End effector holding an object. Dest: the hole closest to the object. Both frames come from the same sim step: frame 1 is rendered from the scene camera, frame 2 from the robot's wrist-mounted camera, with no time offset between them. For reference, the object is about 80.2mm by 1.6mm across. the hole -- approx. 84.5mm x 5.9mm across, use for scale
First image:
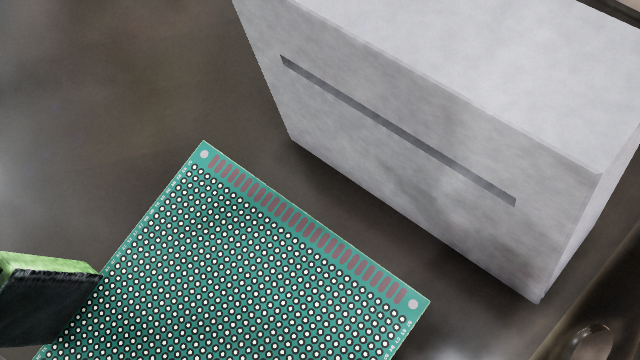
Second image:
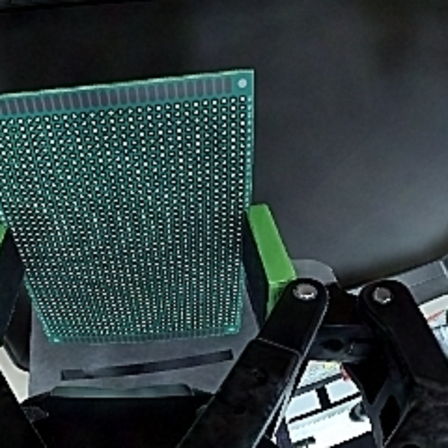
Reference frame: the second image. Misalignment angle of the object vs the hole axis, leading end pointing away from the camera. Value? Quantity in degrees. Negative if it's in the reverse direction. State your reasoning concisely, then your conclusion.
If it were straight, the object would be seen about 24° from end-on
It's seen about 32° from end-on
Its rear end leans 32 - 24 = 8° farther from the camera, so its leading end points closer to the camera
So: -8
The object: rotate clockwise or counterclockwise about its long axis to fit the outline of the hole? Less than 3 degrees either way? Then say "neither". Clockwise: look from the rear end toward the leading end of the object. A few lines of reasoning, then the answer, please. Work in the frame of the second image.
Across its leading end, its midline runs from (51, 342) to (238, 331)
Matched to the hole, that would run from (50, 349) to (236, 324)
So it's rolled about 5° clockwise
So: Counterclockwise
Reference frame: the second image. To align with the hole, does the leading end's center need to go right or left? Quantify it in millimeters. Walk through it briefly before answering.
Leading end at (143, 340), hole at (147, 368)
Gap along the axis ≈ 35.3 mm
Pushed straight in, it lands at (147, 368)
Its miss has a component of 0.4 px right
Scale that way ≈ 2.08 px/mm
Offset = 0.4 / 2.08 = 0.2 mm
So: Left, 0.2 mm
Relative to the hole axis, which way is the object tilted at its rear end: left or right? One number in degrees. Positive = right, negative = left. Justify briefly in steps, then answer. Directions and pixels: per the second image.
Leading end at (143, 340)
50 mm back along its center line: (131, 266)
If it were straight, that would be at (135, 281)
The difference has a component of 2.3 px left
At about 2.93 px/mm, that's 2.3 / 2.93 = 0.8 mm
Its rear end leans asin(0.8 / 50) = 1° that way, so its leading end points right
So: -1
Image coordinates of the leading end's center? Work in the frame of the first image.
(309, 215)
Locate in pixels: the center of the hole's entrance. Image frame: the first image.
(388, 124)
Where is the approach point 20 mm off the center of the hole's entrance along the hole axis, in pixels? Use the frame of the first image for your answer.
(344, 175)
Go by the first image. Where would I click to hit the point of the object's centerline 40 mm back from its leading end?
(221, 334)
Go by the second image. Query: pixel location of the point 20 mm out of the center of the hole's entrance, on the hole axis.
(145, 353)
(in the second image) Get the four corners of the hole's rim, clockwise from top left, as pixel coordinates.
(60, 370), (231, 349), (234, 359), (60, 380)
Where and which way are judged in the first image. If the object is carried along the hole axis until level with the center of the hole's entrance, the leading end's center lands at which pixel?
(387, 124)
